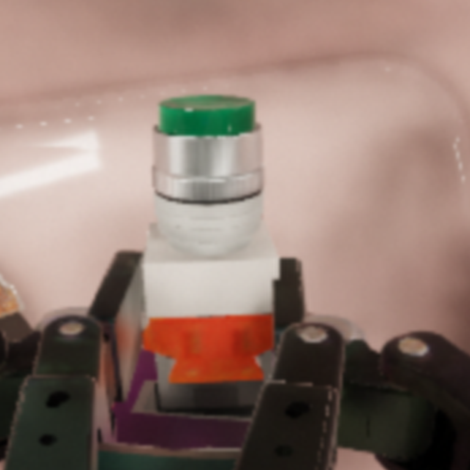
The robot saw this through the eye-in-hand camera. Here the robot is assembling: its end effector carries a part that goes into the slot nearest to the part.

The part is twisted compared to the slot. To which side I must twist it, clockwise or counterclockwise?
Clockwise

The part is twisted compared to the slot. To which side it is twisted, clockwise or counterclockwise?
Counterclockwise

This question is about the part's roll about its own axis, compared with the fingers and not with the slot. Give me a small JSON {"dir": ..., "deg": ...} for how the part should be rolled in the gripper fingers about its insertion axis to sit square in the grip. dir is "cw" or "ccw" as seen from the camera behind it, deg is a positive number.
{"dir": "cw", "deg": 6.2}

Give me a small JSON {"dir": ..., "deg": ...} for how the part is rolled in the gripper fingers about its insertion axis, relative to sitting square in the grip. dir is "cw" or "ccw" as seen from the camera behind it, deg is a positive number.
{"dir": "ccw", "deg": 6.2}

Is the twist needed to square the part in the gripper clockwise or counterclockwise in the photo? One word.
clockwise

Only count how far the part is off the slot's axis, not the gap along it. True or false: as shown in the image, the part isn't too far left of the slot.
True

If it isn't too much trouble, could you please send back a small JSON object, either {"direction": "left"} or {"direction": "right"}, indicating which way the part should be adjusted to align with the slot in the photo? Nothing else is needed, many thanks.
{"direction": "left"}
